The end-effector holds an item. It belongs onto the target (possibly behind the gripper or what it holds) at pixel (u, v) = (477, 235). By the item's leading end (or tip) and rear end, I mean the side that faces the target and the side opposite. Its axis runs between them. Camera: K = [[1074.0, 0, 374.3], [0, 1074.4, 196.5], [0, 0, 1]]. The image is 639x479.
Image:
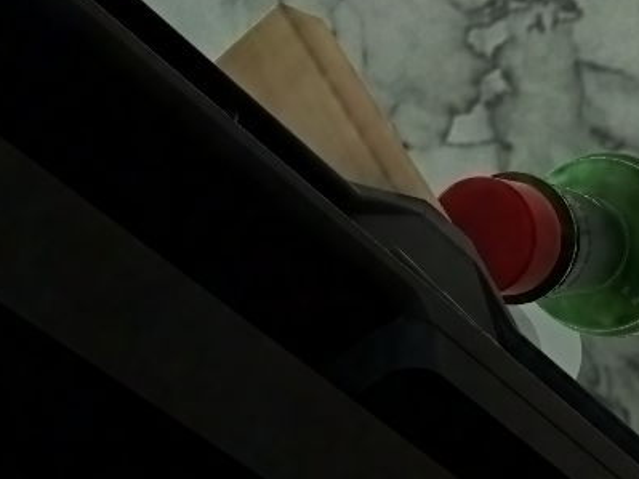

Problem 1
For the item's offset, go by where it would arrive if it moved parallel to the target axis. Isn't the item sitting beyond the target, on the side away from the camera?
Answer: Yes
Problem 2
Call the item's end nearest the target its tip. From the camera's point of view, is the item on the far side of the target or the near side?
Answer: The far side
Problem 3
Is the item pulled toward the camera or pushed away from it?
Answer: pushed
